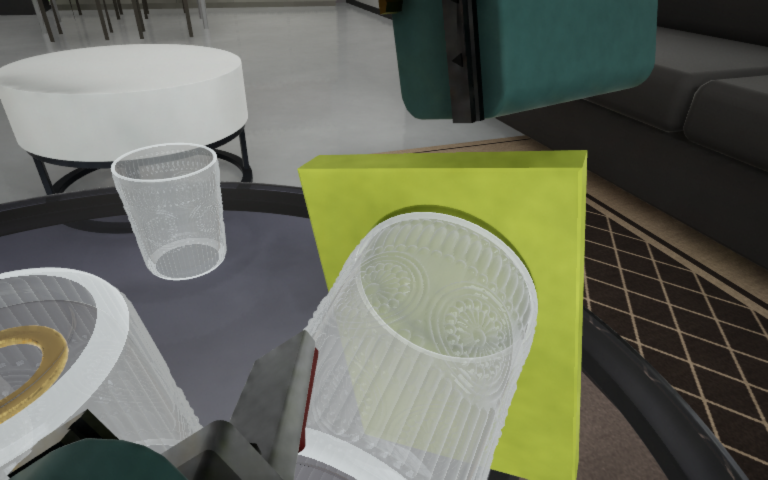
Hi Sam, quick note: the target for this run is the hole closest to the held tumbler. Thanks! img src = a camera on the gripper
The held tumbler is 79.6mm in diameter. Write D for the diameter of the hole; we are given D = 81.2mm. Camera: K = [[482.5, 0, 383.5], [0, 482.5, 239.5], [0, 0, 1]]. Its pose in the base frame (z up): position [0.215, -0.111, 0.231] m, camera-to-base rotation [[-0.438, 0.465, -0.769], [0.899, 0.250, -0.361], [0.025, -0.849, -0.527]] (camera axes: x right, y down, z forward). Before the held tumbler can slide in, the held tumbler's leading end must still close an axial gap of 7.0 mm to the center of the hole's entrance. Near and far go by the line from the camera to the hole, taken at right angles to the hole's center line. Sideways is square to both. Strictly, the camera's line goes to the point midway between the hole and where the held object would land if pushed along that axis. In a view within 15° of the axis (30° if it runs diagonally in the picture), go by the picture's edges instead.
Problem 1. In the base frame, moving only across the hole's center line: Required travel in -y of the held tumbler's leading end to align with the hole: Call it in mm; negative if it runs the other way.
2.1
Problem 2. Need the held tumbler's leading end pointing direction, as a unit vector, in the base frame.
[-1.00, -0.06, 0.07]
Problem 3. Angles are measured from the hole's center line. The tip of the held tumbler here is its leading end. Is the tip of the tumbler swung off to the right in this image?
No.
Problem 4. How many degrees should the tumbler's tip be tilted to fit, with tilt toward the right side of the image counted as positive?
4°
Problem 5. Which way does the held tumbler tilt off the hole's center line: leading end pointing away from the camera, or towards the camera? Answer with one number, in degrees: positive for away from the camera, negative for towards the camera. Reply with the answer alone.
-3
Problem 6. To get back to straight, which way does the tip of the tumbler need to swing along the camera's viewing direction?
Away from the camera
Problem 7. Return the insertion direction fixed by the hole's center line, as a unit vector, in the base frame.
[-1.00, -0.02, 0.00]
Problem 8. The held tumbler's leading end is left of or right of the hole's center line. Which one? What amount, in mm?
0.6 mm right
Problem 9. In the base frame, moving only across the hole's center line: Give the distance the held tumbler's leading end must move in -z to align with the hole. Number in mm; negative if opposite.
4.2
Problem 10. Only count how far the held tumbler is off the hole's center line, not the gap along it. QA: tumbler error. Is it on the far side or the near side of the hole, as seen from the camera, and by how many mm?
Near side, 4.7 mm
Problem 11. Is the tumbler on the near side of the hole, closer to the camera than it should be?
Yes
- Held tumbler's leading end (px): (440, 292)
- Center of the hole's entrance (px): (440, 289)
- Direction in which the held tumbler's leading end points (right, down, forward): [0.38, -0.54, 0.75]
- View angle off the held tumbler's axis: 43°
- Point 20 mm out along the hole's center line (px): (424, 316)
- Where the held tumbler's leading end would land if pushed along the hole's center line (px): (446, 283)
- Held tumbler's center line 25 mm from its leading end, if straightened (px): (418, 328)
